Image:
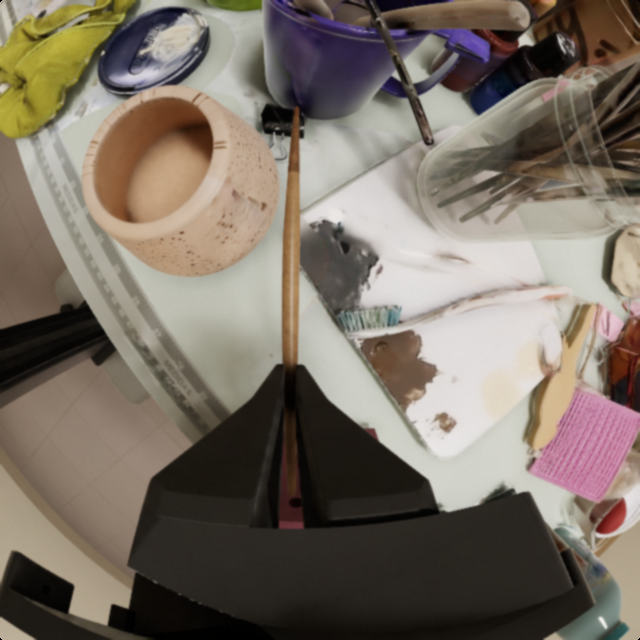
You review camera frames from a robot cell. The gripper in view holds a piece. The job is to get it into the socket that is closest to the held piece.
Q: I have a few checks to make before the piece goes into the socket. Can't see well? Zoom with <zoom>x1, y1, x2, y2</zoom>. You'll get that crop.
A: <zoom>240, 450, 340, 550</zoom>
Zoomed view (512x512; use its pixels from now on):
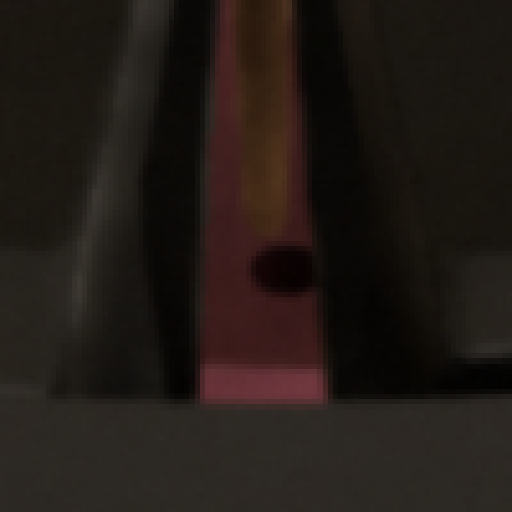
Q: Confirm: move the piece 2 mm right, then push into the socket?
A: Not yet. Tilt the piece's back end 2 deg towards the camera, pivoting on its leading end. Then make that move, and guide it straight in.
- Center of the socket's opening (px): [287, 269]
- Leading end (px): [266, 229]
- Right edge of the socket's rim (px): [326, 268]
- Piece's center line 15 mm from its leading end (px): [263, 97]
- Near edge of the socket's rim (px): [289, 295]
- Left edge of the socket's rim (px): [248, 270]
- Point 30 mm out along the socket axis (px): [280, 7]
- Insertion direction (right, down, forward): [-0.02, 0.98, 0.17]
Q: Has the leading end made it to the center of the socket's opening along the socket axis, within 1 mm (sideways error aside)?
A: No
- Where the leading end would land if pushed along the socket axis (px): [268, 268]
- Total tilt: 2 deg
